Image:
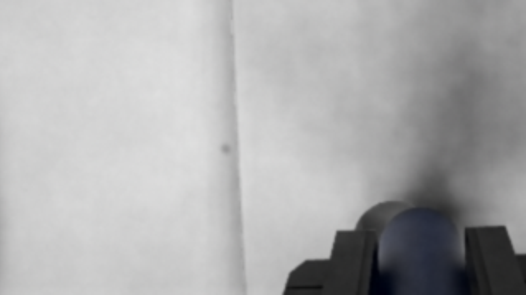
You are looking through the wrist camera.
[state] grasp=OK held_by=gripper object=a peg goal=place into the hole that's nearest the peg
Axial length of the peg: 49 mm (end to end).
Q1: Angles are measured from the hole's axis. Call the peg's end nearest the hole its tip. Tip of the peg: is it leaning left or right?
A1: Left.
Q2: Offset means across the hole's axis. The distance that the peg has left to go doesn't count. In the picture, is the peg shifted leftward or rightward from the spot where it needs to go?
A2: It's shifted rightward.
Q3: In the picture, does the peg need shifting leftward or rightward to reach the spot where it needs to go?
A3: It needs shifting leftward.
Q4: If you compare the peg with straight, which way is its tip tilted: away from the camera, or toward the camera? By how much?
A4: Away from the camera, 3 degrees
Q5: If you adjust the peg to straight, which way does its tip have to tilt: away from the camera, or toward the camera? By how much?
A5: Toward the camera, 3 degrees
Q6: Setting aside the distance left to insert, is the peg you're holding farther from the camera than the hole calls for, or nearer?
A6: Nearer
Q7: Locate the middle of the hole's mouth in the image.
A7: (395,242)
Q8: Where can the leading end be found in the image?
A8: (420,247)
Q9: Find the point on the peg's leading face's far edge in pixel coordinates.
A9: (412,287)
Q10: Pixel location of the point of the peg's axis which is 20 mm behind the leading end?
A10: (422,283)
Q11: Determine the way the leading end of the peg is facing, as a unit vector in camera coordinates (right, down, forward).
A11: [0.03, -0.04, 1.00]
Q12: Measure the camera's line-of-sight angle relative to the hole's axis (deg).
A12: 20°
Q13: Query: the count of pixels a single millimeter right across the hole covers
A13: 5.0
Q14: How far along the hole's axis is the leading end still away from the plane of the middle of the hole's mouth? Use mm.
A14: 3 mm
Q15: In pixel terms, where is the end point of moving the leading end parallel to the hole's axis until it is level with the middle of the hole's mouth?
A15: (421,241)
